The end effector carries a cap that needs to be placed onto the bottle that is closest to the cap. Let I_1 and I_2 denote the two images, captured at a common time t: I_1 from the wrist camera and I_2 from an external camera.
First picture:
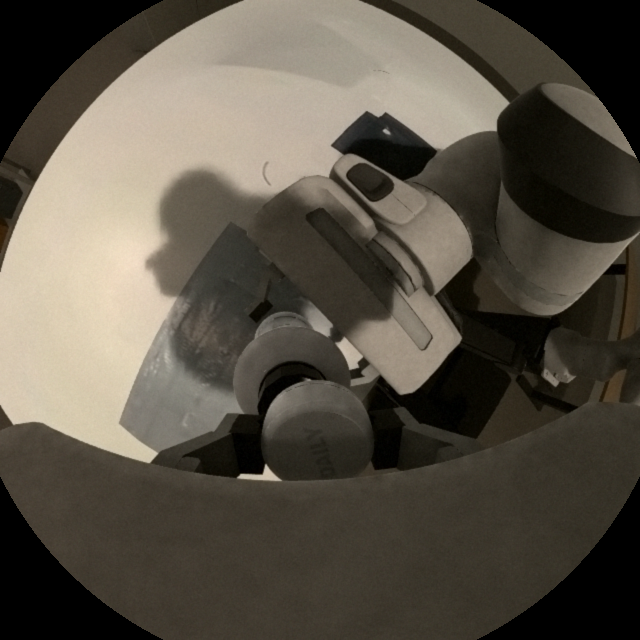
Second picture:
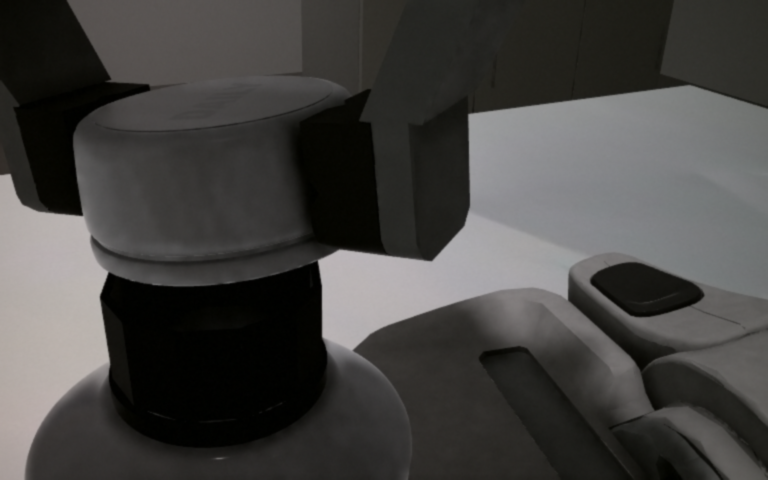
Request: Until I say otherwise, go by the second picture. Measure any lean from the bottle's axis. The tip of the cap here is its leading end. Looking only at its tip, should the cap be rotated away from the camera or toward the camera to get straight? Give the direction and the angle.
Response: Away from the camera, 4.7°

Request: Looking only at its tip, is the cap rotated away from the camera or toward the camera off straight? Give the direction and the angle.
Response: Toward the camera, 4.7°

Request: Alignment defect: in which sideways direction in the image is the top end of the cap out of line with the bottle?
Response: Left

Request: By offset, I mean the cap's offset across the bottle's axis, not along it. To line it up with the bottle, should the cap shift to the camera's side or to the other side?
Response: the other side

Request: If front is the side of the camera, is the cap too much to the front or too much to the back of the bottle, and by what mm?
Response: Too much to the front, 5.7 mm.

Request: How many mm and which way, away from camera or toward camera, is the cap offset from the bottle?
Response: 5.7 mm toward the camera.

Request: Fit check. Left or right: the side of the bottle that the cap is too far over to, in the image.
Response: Right

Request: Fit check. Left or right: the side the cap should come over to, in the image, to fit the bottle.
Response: Left
